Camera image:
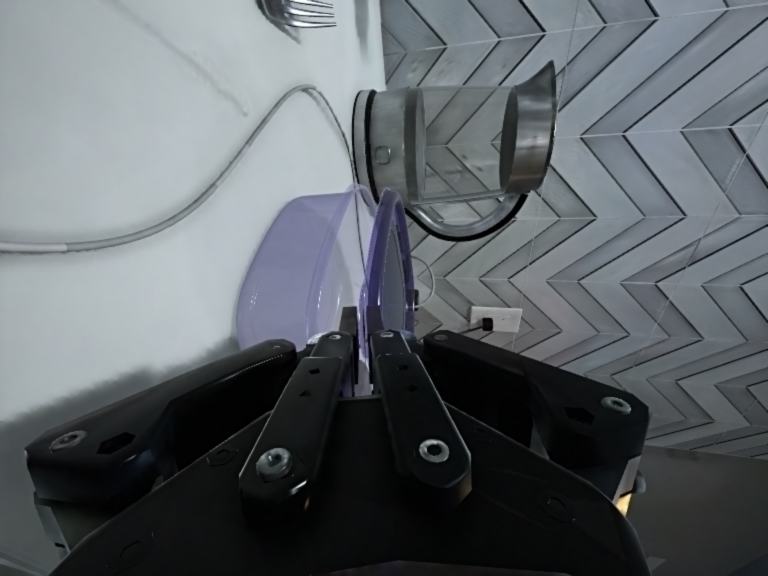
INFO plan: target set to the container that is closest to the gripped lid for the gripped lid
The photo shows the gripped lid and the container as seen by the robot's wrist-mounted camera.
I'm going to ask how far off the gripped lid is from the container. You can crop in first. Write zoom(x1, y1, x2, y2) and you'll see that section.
zoom(130, 80, 530, 480)
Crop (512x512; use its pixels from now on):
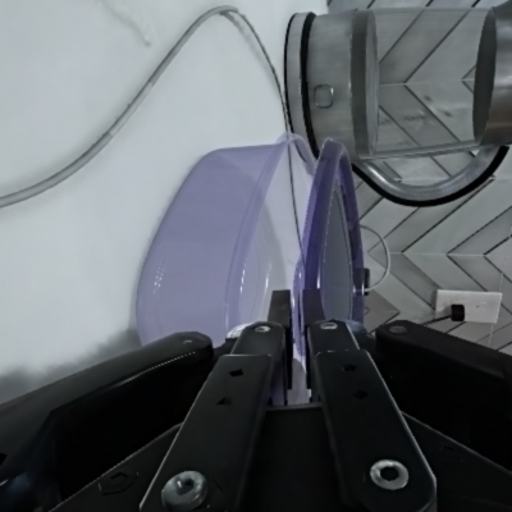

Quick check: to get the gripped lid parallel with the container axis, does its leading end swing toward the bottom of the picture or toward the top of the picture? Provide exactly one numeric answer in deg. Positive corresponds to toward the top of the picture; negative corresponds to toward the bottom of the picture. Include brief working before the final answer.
Leading end at [335, 288]
10 mm back along its center line: [350, 288]
If it were straight, that would be at [350, 289]
The difference has a component of 0.9 px toward the top of the picture
At about 1.51 px/mm, that's 0.9 / 1.51 = 0.6 mm
Its back end leans asin(0.6 / 10) = 3° that way, so its leading end points toward the bottom of the picture
Answer: 3

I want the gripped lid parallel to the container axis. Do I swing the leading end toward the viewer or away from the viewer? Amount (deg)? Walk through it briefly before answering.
If it were straight, the gripped lid would be seen about 79° from end-on
It's seen about 80° from end-on
Its back end leans 80 - 79 = 1° away from the viewer, so its leading end points toward the viewer
Answer: 1 degree away

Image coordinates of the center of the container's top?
[302, 286]

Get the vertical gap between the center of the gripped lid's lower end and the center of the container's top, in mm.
18.9
